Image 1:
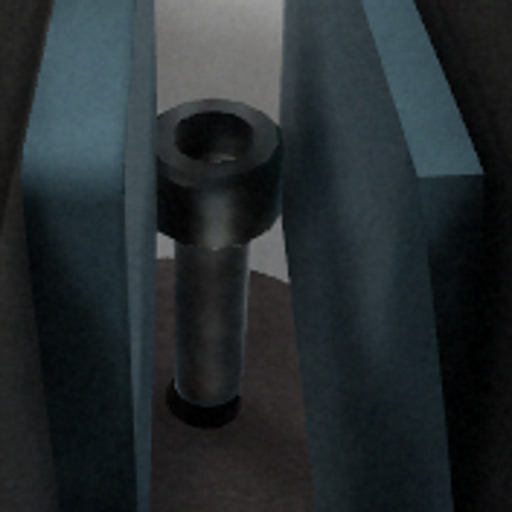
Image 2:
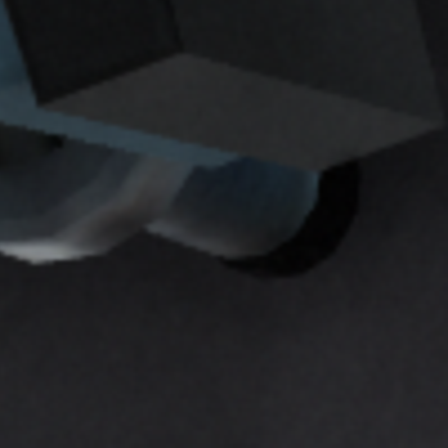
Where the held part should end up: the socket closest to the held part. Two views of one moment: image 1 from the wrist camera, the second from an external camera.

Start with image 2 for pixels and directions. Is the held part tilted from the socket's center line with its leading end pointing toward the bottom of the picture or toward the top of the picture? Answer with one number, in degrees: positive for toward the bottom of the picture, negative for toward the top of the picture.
+4
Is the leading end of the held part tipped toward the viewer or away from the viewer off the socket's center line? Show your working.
If it were straight, the held part would be seen about 25° from end-on
It's seen about 17° from end-on
Its rear end leans 25 - 17 = 8° toward the viewer, so its leading end points away from the viewer
Answer: Away
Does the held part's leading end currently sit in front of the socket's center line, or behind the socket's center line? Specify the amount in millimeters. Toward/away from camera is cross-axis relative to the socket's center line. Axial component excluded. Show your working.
Image 2: leading end at (243, 176), socket at (273, 184)
Image 1: leading end at (208, 384), socket at (203, 399)
Let g be the gap along the axis, d the offset away from image 2's camera, and s the offset downward in image 2
s ≈ -0.1 mm
In image 2 it looks 1.0 mm out along the axis: 0.42 g + 0.91 d = 1.0
In image 1 it looks 1.3 mm out along the axis: 0.64 g - 0.18 d + 0.75 s = 1.3
Solving: g = 2.2 mm, d = 0.1 mm
Answer: 0.1 mm behind
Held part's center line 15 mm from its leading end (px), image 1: (211, 254)
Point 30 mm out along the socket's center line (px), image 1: (280, 114)
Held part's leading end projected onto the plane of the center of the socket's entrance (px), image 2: (271, 180)
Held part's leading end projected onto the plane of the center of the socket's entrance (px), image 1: (203, 400)
